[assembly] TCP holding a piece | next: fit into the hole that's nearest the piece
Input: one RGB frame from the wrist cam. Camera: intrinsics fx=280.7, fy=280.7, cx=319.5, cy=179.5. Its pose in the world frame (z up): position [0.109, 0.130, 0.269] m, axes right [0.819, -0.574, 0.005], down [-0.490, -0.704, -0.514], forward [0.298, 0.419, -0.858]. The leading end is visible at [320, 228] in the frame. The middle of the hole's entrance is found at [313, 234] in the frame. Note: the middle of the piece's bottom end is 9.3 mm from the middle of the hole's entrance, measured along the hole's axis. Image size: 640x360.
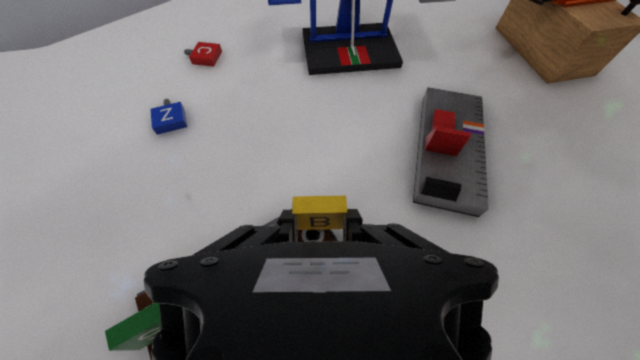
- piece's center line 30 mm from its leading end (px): [319, 208]
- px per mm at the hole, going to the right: 1.6
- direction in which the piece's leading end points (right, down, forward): [0.01, 0.48, 0.88]
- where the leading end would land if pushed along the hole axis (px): [320, 234]
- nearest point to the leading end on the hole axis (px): [312, 229]

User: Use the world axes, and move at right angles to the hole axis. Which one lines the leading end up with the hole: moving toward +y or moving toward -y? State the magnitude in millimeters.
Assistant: +y, 2.2 mm

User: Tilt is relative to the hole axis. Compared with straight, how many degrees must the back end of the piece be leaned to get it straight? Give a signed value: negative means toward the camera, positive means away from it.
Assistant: +2°

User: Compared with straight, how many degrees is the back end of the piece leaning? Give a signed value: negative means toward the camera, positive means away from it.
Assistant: -2°

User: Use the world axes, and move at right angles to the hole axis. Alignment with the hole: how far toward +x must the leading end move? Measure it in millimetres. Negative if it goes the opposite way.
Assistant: -3.8

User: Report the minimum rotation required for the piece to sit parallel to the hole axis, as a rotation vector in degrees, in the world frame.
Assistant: [-1, 2, 0]

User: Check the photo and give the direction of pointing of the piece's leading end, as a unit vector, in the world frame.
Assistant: [0.03, 0.02, -1.00]

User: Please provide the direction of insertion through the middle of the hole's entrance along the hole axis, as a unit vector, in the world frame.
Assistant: [0.00, 0.00, -1.00]
